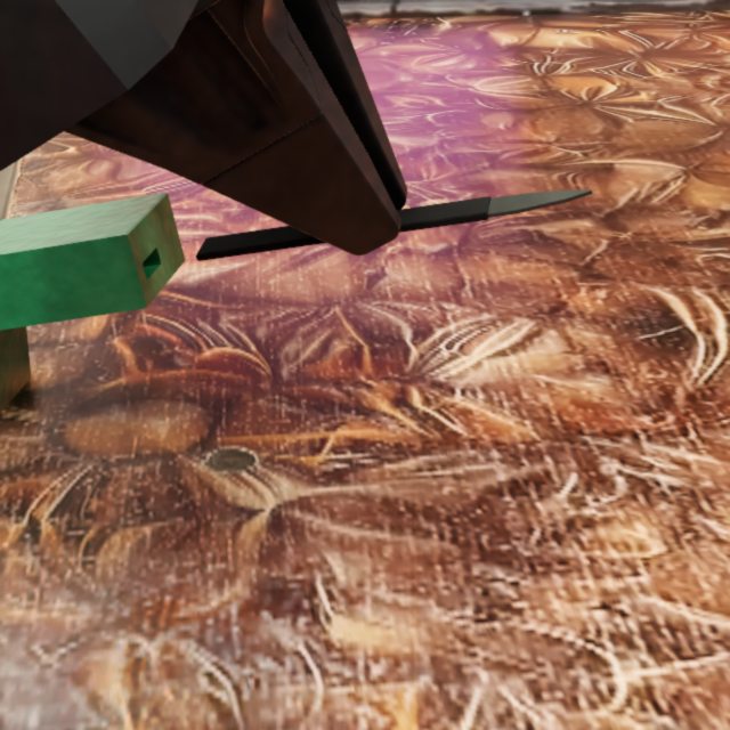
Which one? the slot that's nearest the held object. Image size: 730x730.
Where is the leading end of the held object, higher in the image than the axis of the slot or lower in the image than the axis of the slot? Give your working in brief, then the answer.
Leading end at (201, 249), slot at (151, 263)
Gap along the axis ≈ 10.2 mm
Pushed straight in, it lands at (154, 256)
Its miss has a component of 6.0 px toward the top of the picture
Scale that way ≈ 4.9 px/mm
Offset = 6.0 / 4.9 = 1.2 mm
Final answer: Higher
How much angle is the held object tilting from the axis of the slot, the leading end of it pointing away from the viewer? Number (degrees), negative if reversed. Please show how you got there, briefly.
Leading end at (201, 249)
50 mm back along its center line: (439, 215)
If it were straight, that would be at (440, 211)
The difference has a component of 1.1 px toward the viewer
At about 0.81 px/mm, that's 1.1 / 0.81 = 1.4 mm
Its rear end leans asin(1.4 / 50) = 2° that way, so its leading end points away from the viewer
Final answer: +2
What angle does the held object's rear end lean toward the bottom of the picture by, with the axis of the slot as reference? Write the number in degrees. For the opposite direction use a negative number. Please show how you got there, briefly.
Leading end at (201, 249)
50 mm back along its center line: (439, 215)
If it were straight, that would be at (440, 211)
The difference has a component of 3.2 px toward the bottom of the picture
At about 5.11 px/mm, that's 3.2 / 5.11 = 0.6 mm
Its rear end leans asin(0.6 / 50) = 1° that way, so its leading end points toward the top of the picture
Final answer: +1
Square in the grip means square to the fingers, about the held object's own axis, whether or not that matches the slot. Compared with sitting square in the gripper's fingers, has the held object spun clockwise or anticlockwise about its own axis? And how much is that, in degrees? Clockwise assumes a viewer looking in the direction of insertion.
7° clockwise
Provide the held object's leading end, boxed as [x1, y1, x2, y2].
[195, 238, 207, 260]
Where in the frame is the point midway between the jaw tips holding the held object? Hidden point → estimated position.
(381, 227)
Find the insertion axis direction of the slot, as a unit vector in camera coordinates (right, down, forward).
[-0.97, 0.13, 0.22]
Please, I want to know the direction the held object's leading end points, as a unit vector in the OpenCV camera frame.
[-0.96, 0.12, 0.25]
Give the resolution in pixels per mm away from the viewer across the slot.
1.7
